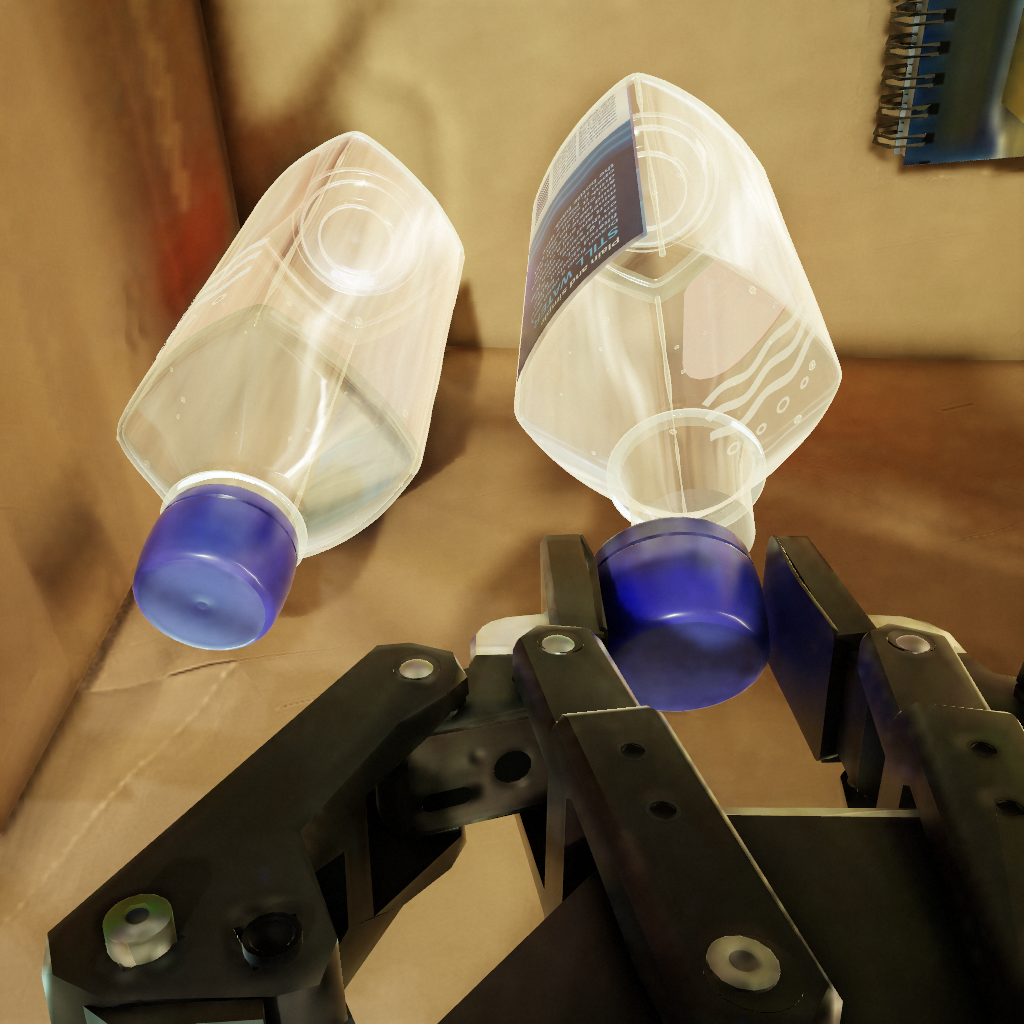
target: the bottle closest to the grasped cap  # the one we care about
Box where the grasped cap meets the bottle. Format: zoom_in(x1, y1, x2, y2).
zoom_in(560, 430, 830, 700)
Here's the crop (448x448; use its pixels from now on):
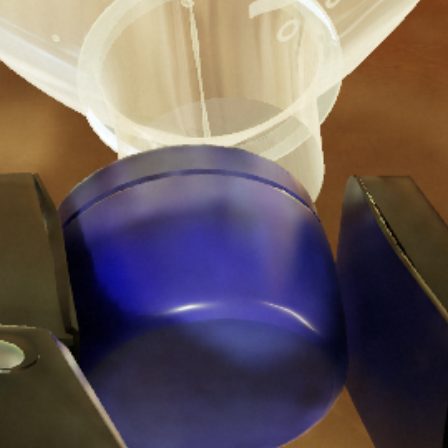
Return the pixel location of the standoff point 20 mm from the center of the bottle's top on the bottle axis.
[240, 303]
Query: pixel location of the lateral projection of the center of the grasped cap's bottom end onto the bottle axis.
[229, 225]
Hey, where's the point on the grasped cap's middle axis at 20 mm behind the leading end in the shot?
[203, 382]
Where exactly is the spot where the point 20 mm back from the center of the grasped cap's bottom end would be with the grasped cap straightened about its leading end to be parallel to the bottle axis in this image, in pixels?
[192, 369]
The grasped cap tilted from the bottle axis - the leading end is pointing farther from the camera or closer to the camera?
Closer
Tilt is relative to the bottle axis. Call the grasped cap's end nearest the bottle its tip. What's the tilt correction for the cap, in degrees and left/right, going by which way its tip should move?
2.7° right
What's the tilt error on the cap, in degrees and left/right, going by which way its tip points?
2.7° left
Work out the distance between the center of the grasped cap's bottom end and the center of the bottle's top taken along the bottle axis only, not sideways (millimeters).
8.1 mm
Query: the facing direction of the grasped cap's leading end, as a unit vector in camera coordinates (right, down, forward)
[-0.01, -0.71, 0.70]
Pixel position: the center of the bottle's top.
[223, 176]
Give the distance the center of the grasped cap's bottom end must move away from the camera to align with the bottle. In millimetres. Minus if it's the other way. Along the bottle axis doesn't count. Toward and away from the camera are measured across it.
-0.4
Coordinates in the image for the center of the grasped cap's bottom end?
[178, 233]
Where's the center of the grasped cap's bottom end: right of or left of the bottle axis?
Left
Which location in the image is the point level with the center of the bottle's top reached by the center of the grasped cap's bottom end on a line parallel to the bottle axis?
[173, 184]
